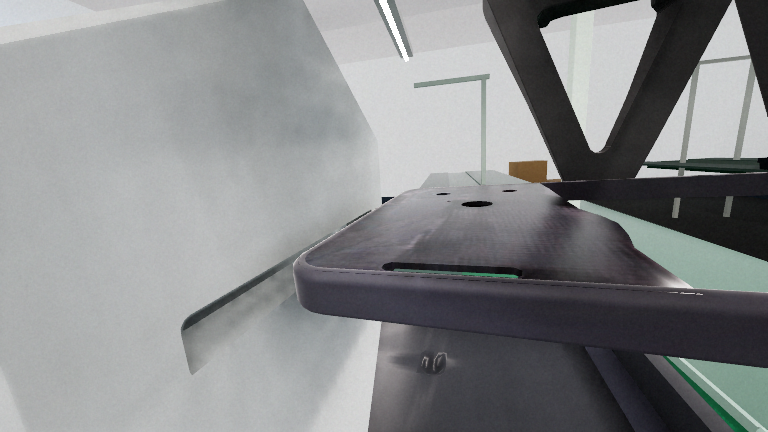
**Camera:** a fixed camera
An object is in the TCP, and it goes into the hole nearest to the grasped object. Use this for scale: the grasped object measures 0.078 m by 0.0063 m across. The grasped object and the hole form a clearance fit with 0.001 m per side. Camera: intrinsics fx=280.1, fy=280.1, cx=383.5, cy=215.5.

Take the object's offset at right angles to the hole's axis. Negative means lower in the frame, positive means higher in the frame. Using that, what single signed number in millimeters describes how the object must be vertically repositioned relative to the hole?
-8.3 mm
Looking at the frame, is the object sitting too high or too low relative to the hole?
Too high
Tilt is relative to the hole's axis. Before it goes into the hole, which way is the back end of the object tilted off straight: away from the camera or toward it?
The back end is tilted 3° toward the camera.
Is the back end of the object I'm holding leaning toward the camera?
Yes.
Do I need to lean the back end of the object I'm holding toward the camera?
No.
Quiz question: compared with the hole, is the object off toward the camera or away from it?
Away from it
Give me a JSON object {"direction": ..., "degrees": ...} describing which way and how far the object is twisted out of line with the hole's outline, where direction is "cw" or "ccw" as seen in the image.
{"direction": "ccw", "degrees": 2}
